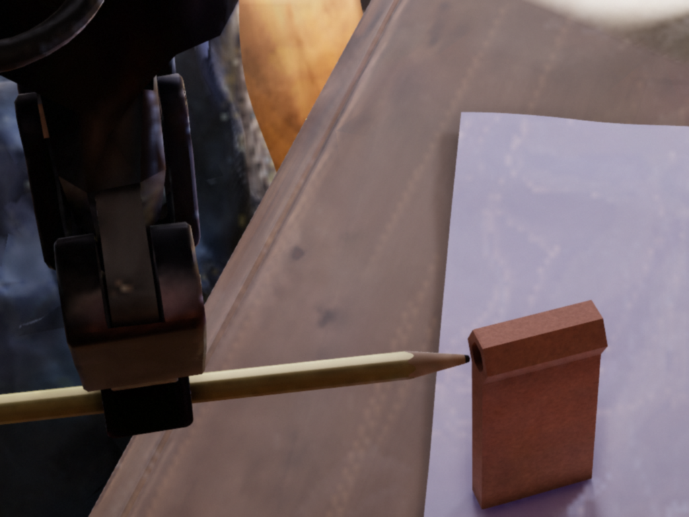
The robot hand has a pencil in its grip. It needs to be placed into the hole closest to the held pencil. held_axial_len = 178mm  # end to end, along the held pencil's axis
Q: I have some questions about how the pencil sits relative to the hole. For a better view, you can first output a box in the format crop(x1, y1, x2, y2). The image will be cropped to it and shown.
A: crop(370, 280, 530, 440)
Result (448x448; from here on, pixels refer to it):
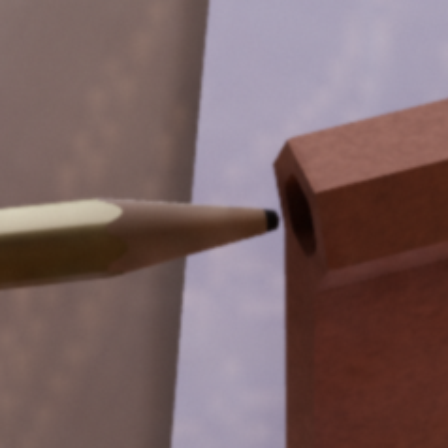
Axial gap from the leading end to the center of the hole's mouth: 2 mm
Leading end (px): (279, 219)
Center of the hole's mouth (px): (300, 216)
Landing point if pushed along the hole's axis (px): (298, 214)
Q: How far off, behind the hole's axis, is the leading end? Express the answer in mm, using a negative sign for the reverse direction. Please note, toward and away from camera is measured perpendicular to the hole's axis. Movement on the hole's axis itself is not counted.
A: 1
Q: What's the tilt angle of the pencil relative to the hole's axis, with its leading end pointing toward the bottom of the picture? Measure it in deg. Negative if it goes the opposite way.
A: 7.7
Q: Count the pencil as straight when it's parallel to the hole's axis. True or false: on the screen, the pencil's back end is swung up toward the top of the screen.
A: True
